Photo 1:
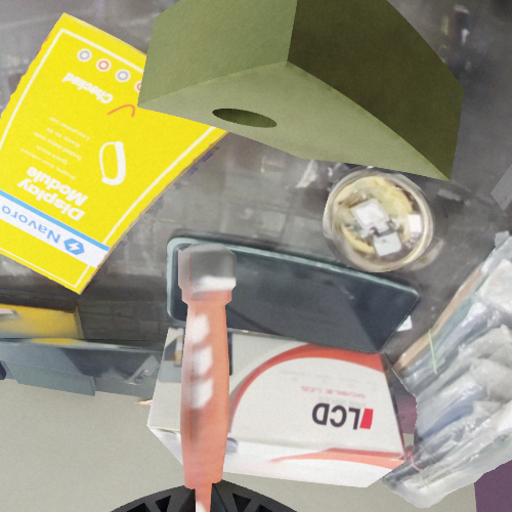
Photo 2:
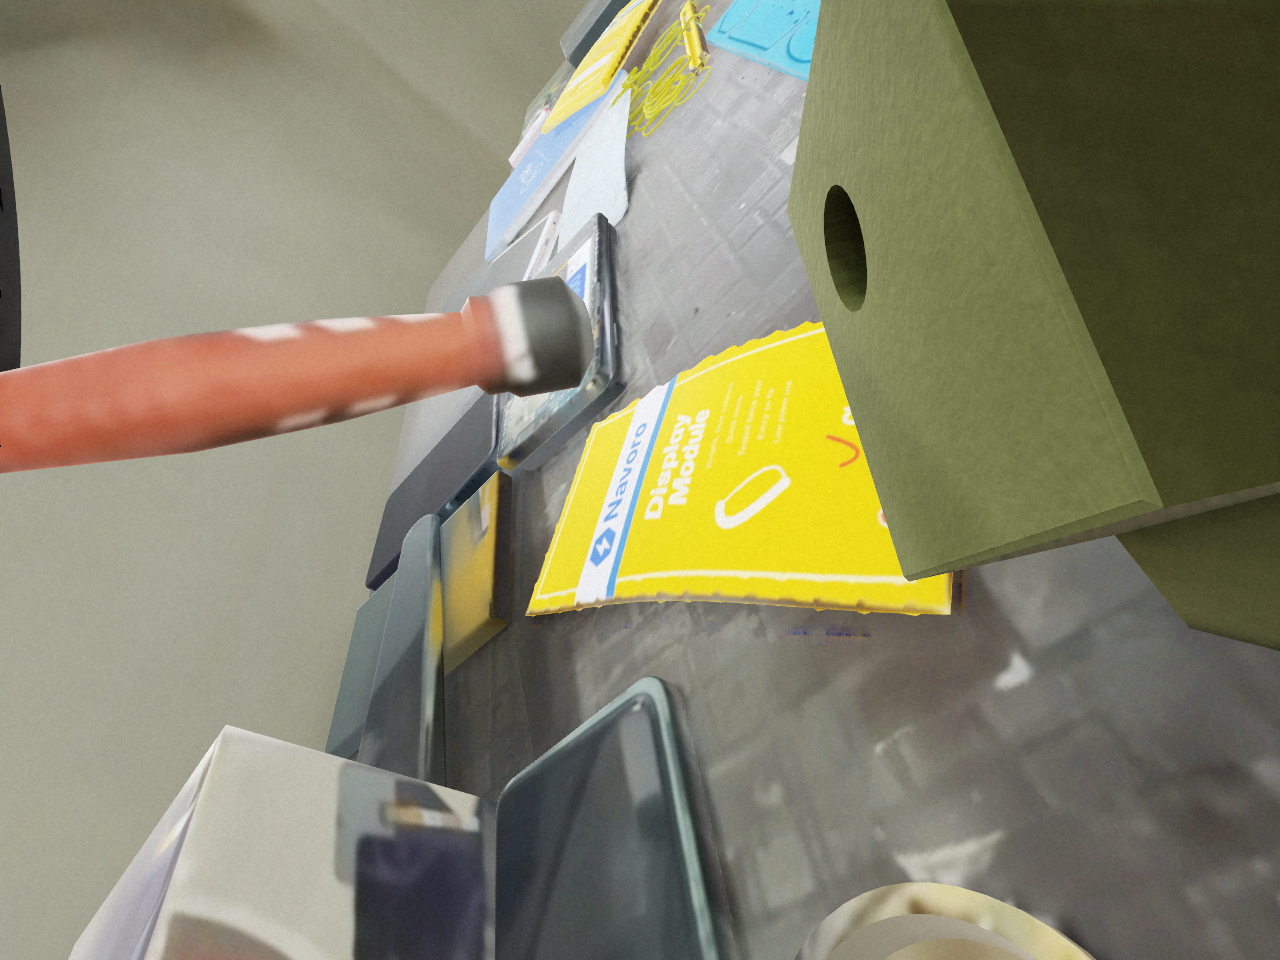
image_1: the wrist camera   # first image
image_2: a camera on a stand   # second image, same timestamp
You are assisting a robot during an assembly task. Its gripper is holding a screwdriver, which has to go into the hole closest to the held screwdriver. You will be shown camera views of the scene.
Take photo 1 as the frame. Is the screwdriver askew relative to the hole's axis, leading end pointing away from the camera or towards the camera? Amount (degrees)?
away, 11°
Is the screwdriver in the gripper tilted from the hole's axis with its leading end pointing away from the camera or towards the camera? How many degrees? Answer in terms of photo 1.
away, 11°
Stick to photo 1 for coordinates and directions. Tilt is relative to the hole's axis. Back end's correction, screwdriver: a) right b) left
b
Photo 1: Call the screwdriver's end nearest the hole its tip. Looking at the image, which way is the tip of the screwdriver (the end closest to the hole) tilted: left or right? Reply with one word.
left
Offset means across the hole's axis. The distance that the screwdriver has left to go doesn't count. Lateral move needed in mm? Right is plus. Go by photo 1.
3 mm
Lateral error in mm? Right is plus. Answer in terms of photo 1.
-3 mm
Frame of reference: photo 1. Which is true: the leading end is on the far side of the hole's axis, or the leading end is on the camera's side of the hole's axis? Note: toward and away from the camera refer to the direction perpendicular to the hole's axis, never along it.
far side
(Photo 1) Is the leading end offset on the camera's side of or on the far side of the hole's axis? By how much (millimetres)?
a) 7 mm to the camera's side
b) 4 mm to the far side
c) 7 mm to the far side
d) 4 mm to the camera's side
b
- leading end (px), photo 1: (207, 244)
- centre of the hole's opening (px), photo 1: (244, 118)
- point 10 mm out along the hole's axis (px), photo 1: (238, 154)
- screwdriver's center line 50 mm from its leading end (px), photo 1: (204, 423)
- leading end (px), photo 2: (587, 329)
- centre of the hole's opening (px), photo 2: (843, 250)
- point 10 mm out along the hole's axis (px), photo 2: (766, 270)
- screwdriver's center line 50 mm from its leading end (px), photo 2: (191, 391)
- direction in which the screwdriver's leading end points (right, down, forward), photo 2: [0.96, -0.20, 0.19]
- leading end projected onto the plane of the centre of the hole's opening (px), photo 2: (835, 266)
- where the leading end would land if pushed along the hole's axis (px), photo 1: (230, 118)
